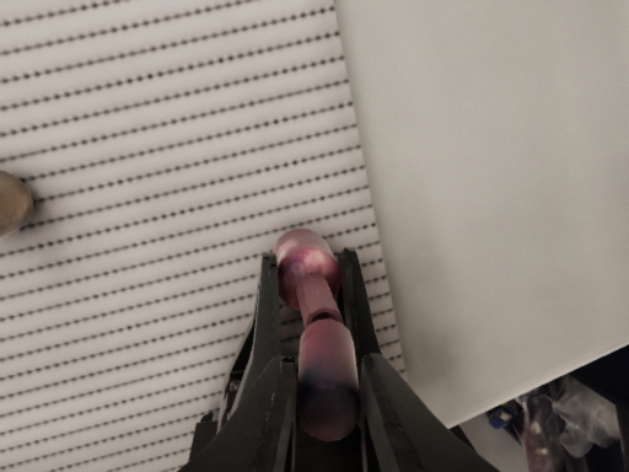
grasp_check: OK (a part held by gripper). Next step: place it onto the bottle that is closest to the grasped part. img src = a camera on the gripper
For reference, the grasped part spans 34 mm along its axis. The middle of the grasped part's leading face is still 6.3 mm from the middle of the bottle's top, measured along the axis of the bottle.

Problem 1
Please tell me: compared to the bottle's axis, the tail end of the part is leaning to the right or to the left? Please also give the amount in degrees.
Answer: Left, 7°
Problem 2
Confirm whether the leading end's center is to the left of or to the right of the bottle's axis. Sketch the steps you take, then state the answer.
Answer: Leading end at (326, 343), bottle at (324, 325)
Gap along the axis ≈ 6.3 mm
Pushed straight on, it lands at (322, 332)
Its miss has a component of 3.9 px to the left
Scale that way ≈ 3.2 px/mm
Offset = 3.9 / 3.2 = 1.2 mm
So: Left
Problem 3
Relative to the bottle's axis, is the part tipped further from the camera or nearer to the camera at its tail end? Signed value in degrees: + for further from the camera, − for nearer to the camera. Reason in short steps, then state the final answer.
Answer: Leading end at (326, 343)
30 mm back along its center line: (328, 403)
If it were straight, that would be at (349, 413)
The difference has a component of 15.1 px nearer to the camera
At about 3.61 px/mm, that's 15.1 / 3.61 = 4.2 mm
Its tail end leans asin(4.2 / 30) = 8° that way, so its leading end points further from the camera
So: -8
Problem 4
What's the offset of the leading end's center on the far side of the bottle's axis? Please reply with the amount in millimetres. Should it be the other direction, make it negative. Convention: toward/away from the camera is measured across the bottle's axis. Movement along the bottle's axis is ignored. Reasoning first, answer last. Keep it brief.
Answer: Leading end at (326, 343), bottle at (324, 325)
Gap along the axis ≈ 6.3 mm
Pushed straight on, it lands at (322, 332)
Its miss has a component of 6.5 px further from the camera
Scale that way ≈ 2.81 px/mm
Offset = 6.5 / 2.81 = 2.3 mm
So: 2.3
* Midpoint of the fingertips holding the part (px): (327, 376)
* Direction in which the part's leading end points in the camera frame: [0.01, -0.19, 0.98]
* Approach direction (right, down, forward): [-0.15, -0.28, 0.95]
